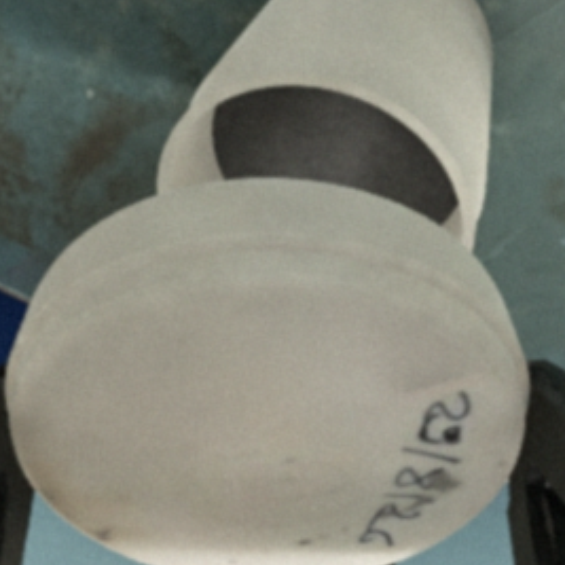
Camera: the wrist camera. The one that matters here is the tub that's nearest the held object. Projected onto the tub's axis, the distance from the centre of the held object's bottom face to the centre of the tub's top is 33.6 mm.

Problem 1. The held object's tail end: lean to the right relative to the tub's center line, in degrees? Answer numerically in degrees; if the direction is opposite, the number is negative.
+15

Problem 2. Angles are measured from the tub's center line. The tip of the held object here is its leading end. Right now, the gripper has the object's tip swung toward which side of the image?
Left

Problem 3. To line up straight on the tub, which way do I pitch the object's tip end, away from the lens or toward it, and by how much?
Toward the lens, 4°

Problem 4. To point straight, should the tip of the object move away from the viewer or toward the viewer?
toward

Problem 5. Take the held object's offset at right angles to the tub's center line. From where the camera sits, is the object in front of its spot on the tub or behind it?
in front

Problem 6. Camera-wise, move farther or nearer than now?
Farther

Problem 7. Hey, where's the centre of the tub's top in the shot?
[309, 222]

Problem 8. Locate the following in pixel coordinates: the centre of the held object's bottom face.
[267, 375]

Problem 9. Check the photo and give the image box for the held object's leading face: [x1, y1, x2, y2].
[28, 174, 508, 504]

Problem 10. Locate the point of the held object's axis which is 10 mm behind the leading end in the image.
[266, 435]

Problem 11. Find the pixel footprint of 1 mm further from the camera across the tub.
4.8

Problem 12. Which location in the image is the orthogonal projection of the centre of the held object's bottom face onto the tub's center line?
[247, 371]

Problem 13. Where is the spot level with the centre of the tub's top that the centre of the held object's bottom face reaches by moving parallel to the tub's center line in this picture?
[325, 224]
